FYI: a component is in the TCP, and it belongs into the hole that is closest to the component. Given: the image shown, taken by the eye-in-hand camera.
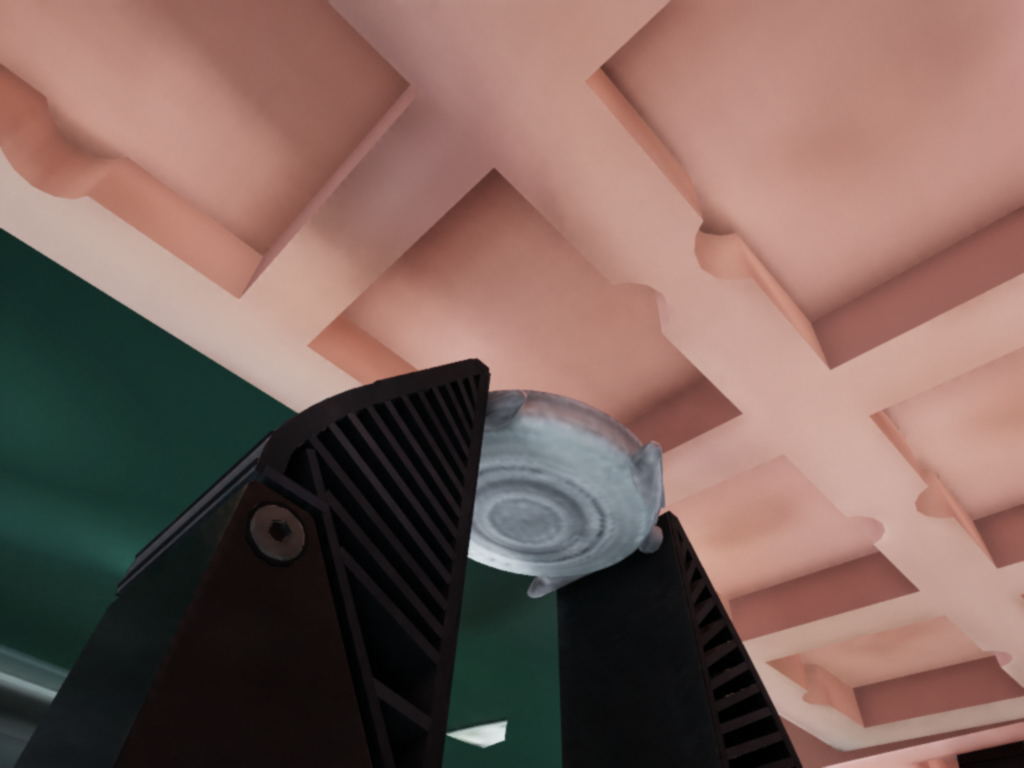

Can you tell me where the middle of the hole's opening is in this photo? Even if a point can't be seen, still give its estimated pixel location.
(527, 377)

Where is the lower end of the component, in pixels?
(533, 471)

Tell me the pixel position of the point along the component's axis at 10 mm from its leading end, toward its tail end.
(525, 519)

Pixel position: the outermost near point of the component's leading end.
(539, 384)

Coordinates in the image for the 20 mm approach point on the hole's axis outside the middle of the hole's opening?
(524, 444)

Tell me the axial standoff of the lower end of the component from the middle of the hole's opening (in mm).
37.4

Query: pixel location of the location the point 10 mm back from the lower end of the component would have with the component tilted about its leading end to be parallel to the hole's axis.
(531, 520)

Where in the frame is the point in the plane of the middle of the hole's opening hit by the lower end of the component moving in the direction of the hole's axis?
(539, 333)

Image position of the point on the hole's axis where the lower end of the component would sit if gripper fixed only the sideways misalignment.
(519, 515)

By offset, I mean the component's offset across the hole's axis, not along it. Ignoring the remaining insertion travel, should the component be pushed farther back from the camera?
Yes.

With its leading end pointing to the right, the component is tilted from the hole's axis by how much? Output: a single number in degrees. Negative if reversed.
6

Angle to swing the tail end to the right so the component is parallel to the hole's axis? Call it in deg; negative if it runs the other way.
6

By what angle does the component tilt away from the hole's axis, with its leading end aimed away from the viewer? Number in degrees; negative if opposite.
1
